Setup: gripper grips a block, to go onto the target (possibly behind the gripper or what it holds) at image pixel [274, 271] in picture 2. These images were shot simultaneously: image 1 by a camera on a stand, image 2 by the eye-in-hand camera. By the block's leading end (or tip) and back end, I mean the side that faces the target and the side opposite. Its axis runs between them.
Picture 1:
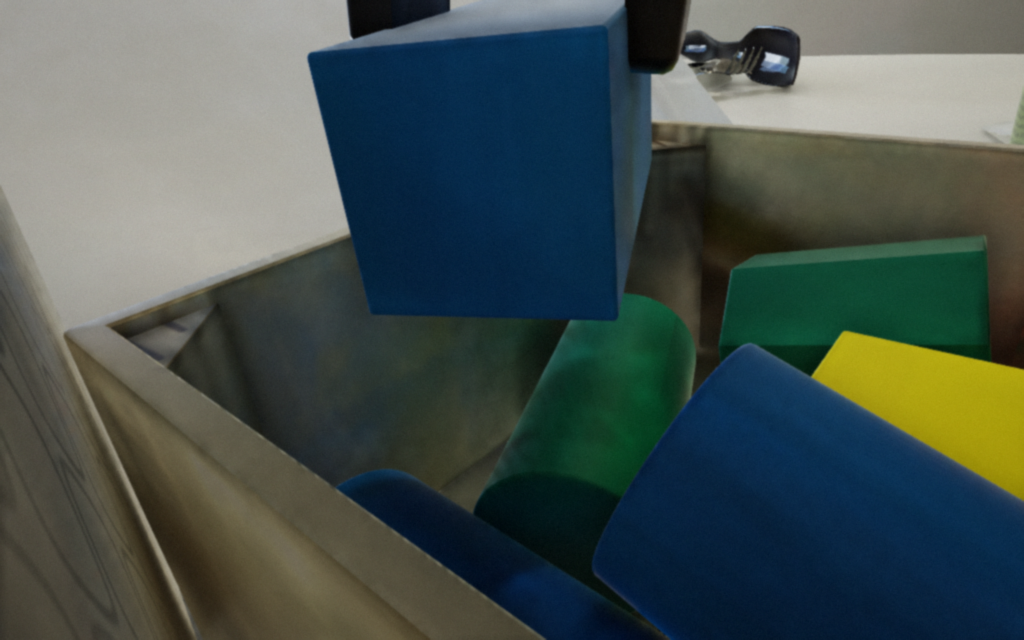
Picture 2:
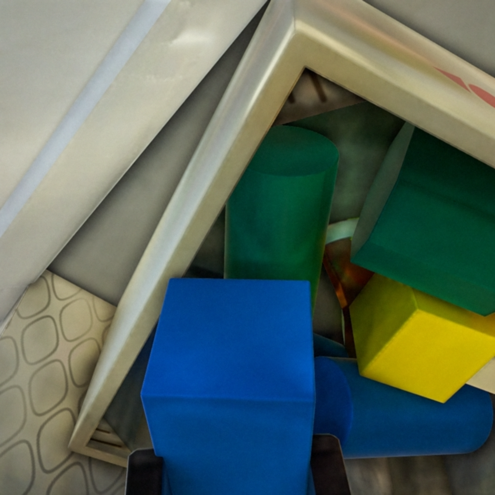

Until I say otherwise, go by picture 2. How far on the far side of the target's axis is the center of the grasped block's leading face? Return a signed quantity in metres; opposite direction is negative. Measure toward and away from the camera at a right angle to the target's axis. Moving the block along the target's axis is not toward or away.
0.0071
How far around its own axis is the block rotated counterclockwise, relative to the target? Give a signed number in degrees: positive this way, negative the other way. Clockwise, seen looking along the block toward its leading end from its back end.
3.7
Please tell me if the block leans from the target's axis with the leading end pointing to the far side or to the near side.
near side
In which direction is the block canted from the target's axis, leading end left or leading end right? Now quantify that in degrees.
0.8° right
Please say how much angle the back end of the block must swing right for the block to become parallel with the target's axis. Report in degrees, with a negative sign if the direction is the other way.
0.8
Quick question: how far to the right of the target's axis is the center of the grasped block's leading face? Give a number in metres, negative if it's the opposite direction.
-0.0071
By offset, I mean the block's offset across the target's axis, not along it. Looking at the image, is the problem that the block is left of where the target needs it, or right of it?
It's left of it.
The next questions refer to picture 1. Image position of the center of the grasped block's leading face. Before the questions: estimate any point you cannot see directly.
(540, 222)
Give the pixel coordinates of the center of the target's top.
(600, 363)
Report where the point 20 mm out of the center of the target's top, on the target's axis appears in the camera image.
(597, 257)
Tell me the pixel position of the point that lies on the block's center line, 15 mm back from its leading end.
(530, 120)
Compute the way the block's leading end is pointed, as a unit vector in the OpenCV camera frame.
[0.11, 0.87, 0.48]
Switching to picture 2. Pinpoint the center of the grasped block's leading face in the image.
(243, 368)
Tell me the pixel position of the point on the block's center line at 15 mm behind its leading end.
(239, 424)
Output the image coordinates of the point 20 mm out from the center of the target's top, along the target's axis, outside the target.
(274, 323)
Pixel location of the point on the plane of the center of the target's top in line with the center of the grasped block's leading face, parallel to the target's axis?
(248, 289)
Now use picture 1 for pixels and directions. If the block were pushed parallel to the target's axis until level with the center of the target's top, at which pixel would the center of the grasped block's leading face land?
(551, 382)
